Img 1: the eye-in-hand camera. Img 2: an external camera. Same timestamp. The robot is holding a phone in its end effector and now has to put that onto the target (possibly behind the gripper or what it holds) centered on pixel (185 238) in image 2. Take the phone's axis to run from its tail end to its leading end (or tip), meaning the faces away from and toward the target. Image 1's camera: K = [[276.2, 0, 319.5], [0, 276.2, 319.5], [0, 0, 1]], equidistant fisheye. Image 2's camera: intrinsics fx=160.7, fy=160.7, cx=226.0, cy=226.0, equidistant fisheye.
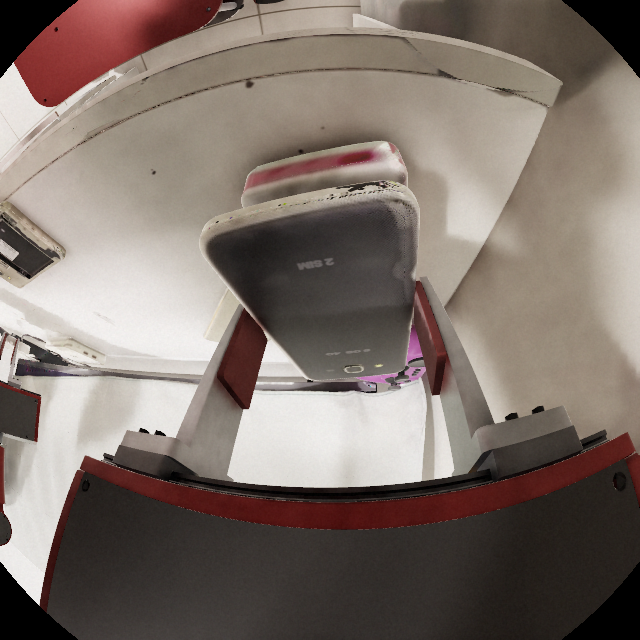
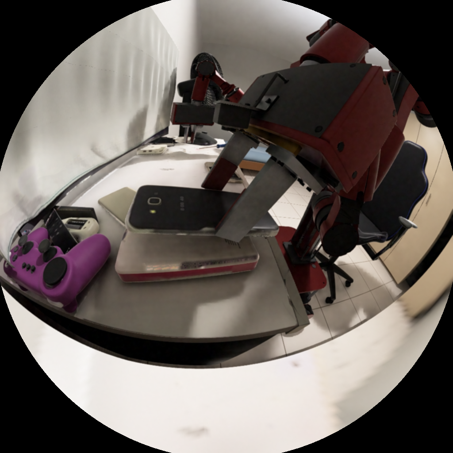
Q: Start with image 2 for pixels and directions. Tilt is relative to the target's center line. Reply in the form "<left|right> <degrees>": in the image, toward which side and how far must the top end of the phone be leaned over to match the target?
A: left 6

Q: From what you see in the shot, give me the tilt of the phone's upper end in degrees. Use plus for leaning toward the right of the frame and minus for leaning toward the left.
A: 6°

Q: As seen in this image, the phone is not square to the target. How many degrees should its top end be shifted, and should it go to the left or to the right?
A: 6 degrees, to the left

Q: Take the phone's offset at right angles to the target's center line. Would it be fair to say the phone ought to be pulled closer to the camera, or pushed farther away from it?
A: pulled

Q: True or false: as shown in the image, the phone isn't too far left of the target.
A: True

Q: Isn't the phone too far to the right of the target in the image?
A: Yes
